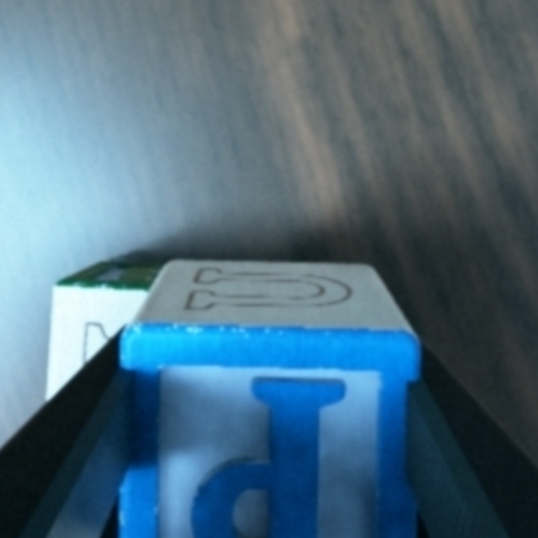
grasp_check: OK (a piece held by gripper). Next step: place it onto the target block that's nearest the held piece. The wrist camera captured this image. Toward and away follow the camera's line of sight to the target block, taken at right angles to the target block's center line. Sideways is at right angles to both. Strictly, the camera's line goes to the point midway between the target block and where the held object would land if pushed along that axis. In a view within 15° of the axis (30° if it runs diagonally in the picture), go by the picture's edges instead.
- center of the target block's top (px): (141, 385)
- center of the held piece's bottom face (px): (267, 365)
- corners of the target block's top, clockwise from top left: (51, 280), (242, 289), (233, 493), (39, 481)
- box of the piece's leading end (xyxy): [161, 258, 376, 473]
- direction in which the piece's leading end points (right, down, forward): [0.04, -0.04, 1.00]
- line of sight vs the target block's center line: 18 deg
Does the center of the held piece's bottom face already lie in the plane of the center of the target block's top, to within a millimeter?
no
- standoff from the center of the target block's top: 8 mm
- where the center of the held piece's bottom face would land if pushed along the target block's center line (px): (268, 352)
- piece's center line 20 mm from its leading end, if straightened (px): (266, 409)
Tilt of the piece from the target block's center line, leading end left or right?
left
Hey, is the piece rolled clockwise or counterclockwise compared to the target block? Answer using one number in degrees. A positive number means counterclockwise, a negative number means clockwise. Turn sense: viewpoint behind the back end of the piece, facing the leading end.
1
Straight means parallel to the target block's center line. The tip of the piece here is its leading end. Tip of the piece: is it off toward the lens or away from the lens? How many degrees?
Toward the lens, 6°
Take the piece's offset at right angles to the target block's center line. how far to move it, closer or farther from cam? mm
farther, 12 mm
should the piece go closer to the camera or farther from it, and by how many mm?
farther from the camera, 12 mm
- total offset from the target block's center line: 20 mm
